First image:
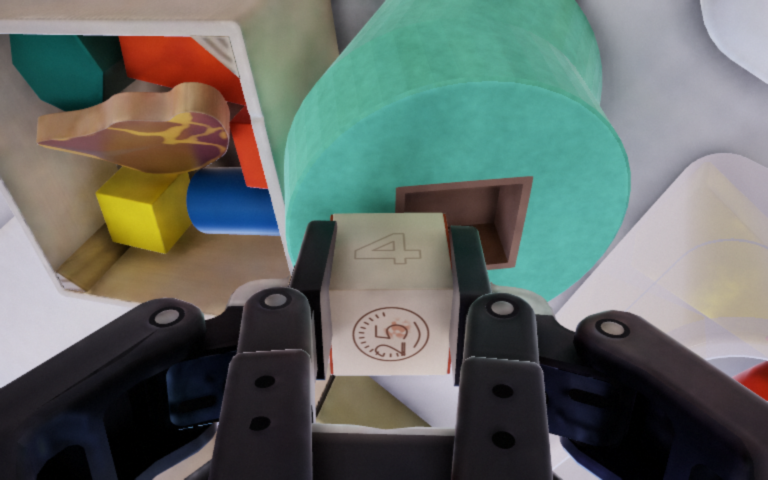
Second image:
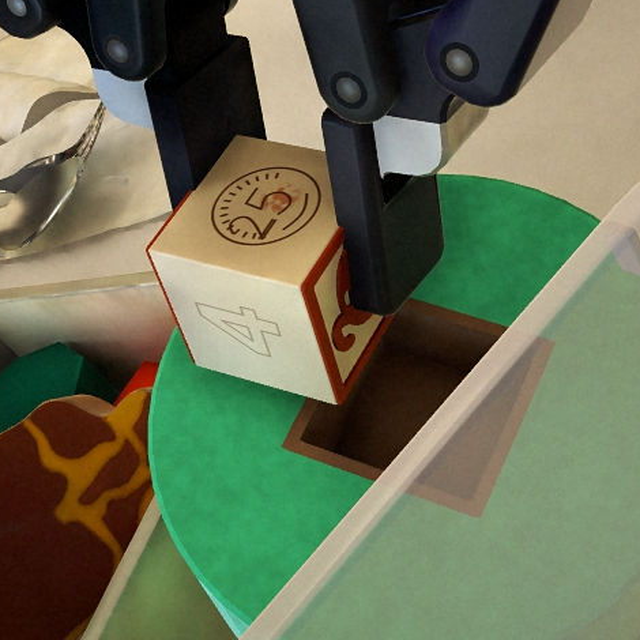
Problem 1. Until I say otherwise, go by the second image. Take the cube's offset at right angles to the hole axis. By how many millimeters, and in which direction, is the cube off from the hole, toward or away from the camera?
15 mm away from the camera

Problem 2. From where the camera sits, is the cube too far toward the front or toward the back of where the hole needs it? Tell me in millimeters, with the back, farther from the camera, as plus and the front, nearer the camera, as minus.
+15 mm

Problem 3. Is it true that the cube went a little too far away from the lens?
Yes

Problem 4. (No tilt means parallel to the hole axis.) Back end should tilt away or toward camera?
toward

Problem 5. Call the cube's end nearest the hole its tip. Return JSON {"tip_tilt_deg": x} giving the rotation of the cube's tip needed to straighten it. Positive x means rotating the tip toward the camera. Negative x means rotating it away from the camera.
{"tip_tilt_deg": -10}

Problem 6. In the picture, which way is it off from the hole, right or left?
left

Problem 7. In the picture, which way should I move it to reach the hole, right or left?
right
